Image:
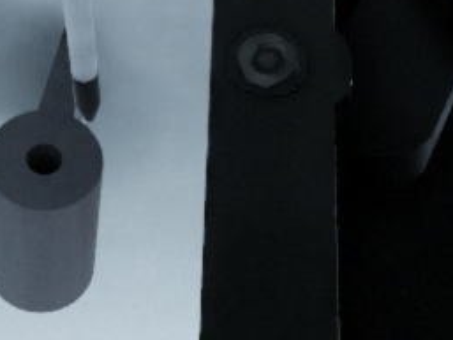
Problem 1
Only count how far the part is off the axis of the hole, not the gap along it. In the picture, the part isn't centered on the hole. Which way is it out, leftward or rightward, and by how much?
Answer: Rightward, 7.7 mm

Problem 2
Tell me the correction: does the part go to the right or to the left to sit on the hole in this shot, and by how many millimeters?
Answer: To the left, 7.7 millimeters

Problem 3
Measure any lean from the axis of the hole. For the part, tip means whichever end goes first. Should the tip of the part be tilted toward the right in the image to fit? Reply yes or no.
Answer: no

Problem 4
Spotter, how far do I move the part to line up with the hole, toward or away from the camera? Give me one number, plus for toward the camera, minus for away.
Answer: -1.6 mm

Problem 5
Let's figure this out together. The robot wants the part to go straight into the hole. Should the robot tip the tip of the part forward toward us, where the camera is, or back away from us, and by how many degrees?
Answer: Forward toward us, 2 degrees.

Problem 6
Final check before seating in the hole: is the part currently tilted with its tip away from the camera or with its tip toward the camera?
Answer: It is tilted with its tip 2° away from the camera.

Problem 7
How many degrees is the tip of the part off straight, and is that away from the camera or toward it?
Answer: 2°, away from the camera
